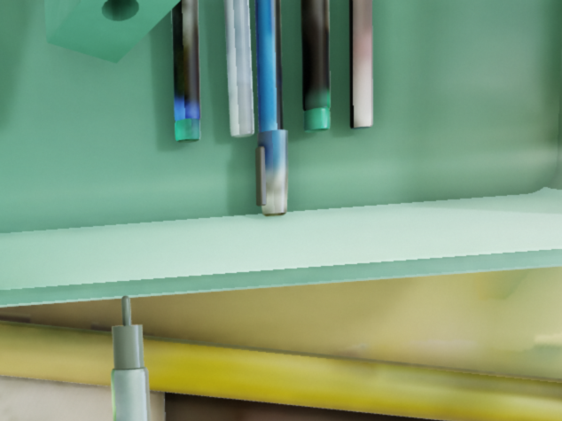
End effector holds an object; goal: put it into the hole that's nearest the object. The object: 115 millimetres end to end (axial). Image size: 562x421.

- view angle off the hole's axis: 54 degrees

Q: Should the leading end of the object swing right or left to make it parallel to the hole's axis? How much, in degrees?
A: left, 1 degree

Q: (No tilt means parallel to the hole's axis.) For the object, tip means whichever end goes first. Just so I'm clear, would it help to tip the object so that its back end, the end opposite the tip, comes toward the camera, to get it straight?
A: Yes
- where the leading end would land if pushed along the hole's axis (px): [105, 4]
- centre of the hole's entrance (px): [120, 8]

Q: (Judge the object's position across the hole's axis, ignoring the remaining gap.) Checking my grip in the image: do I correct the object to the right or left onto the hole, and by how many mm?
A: Right, 4 mm

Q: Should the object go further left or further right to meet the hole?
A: right

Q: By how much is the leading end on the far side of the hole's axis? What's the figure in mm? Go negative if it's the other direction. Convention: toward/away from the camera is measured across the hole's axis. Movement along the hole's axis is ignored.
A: -2
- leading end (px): [125, 295]
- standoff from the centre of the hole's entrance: 79 mm
